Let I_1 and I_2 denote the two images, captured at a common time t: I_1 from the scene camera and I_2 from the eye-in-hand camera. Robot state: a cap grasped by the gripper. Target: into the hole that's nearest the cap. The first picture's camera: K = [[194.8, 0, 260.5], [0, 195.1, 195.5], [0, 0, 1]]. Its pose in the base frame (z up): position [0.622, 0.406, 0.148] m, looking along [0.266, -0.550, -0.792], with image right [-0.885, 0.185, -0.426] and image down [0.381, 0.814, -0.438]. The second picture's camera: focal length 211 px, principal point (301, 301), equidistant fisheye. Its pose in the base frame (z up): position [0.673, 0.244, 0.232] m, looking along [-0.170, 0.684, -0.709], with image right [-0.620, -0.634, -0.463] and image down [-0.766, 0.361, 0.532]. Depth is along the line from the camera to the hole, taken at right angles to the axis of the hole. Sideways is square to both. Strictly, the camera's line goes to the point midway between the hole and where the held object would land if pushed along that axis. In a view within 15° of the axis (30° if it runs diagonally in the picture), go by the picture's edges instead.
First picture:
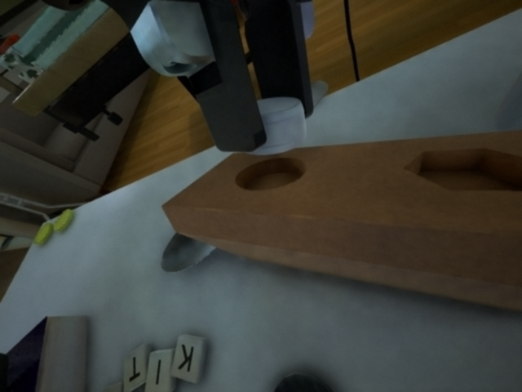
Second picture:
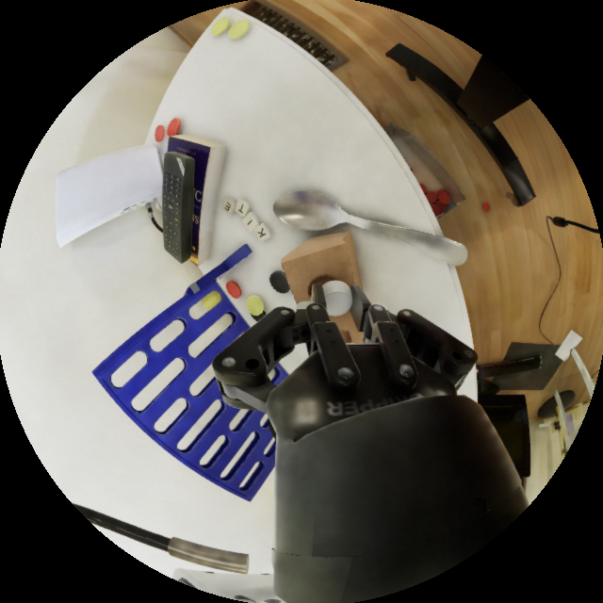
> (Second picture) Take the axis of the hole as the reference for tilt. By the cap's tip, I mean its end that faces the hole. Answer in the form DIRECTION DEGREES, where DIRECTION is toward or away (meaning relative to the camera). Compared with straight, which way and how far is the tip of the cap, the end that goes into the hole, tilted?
toward 6
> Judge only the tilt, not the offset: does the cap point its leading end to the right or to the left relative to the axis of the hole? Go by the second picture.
right
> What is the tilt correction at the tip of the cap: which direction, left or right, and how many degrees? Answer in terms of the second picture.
Left, 6°
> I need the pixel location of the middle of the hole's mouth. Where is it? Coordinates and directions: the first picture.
(270, 171)
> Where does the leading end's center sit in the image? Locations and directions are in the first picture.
(271, 139)
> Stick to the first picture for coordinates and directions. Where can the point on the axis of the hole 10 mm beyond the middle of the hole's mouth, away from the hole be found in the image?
(265, 148)
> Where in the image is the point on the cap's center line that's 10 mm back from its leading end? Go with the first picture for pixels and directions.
(268, 114)
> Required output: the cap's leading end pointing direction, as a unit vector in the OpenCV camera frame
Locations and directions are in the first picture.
[0.15, 0.79, 0.60]
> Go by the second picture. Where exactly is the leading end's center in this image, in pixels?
(334, 294)
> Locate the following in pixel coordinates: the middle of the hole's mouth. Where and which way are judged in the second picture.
(324, 290)
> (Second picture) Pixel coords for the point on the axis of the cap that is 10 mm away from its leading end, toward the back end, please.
(336, 302)
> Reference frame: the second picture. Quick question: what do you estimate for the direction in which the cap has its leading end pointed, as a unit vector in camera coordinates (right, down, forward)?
[-0.01, -0.60, 0.80]
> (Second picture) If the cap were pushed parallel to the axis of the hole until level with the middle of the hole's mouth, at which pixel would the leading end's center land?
(331, 288)
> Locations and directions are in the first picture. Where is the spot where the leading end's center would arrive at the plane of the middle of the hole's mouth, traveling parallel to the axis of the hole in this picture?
(275, 165)
